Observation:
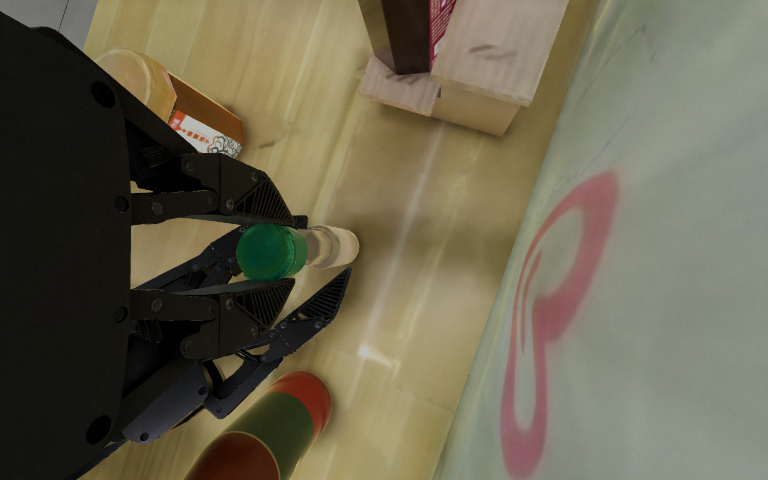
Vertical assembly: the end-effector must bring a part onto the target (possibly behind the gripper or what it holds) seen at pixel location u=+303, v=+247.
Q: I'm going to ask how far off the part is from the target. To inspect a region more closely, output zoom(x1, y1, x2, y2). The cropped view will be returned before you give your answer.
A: zoom(240, 210, 340, 310)
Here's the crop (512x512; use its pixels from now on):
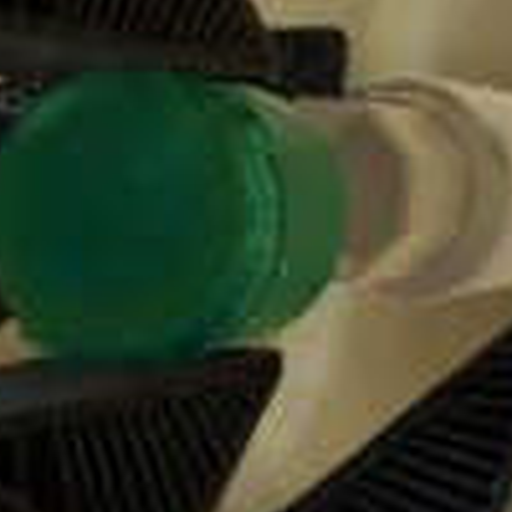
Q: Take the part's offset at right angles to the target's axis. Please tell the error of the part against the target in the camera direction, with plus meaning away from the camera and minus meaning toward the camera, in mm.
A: +2.3 mm
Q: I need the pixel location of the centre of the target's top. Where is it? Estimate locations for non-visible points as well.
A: (324, 189)
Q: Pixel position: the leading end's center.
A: (224, 214)
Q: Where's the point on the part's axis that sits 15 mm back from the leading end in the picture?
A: (167, 216)
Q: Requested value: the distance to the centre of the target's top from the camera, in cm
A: 23.5 cm
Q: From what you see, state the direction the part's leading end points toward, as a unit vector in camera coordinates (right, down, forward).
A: [0.13, 0.02, 0.99]
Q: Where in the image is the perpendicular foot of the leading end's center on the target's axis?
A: (241, 189)
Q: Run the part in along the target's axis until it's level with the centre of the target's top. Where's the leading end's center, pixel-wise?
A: (309, 212)
